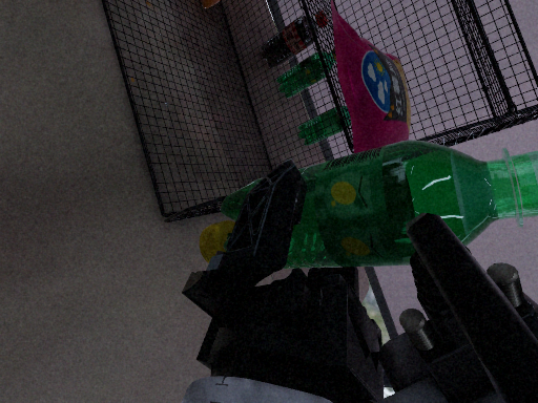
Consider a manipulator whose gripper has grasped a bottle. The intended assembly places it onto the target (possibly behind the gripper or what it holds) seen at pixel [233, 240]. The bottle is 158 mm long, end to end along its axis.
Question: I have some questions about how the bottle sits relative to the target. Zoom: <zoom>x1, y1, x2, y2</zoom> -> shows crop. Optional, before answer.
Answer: <zoom>210, 80, 450, 320</zoom>
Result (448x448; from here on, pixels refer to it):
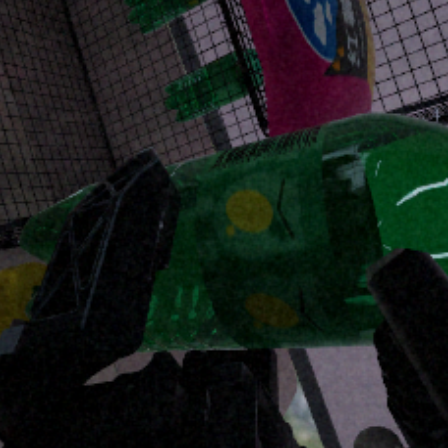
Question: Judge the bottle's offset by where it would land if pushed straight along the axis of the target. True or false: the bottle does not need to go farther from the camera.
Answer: True
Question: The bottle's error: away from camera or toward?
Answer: Away from the camera.
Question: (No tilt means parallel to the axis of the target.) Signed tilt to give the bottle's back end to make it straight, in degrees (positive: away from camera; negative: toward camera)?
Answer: +2°
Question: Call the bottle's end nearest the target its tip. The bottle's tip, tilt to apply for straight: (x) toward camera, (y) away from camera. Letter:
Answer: x
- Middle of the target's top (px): (42, 299)
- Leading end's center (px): (65, 273)
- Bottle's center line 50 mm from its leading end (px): (185, 256)
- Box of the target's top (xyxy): [13, 261, 69, 339]
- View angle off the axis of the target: 47°
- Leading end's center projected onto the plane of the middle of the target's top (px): (52, 278)
